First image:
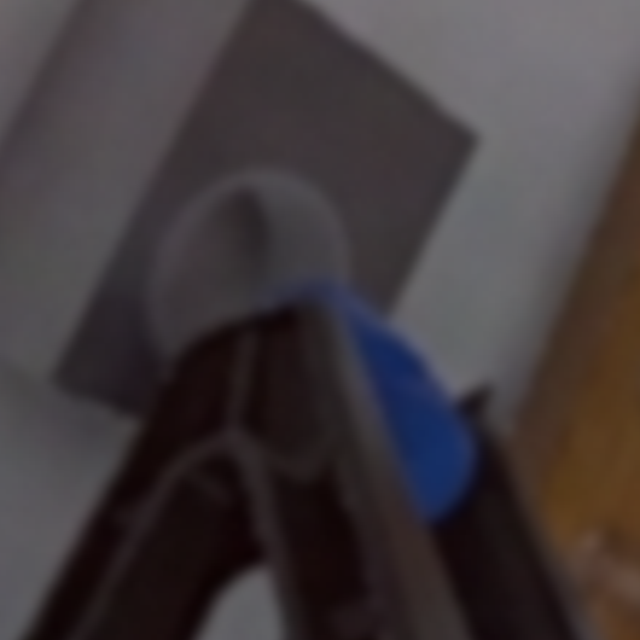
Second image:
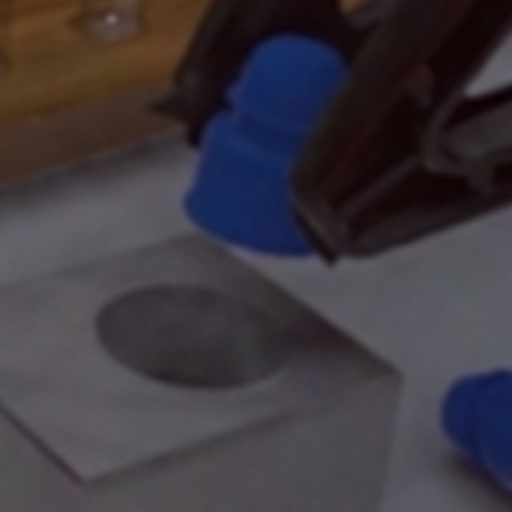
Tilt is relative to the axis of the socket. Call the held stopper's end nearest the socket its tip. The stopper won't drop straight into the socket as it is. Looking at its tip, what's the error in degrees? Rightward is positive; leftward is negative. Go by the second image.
-7°
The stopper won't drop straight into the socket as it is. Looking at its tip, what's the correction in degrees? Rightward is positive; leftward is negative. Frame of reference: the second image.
+7°
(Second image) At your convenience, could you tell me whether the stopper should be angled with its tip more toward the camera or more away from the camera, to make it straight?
Away
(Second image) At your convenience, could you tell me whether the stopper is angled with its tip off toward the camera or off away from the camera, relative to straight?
Toward
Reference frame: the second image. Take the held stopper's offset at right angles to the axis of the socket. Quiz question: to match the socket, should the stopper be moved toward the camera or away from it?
Toward it
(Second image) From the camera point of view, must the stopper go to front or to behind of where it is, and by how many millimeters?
To front, 1.3 mm
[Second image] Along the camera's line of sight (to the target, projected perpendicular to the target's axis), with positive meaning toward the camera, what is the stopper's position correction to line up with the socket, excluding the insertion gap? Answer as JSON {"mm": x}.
{"mm": 1.3}
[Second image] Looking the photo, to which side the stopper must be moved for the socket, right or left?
Left
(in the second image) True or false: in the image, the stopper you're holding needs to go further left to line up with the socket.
True
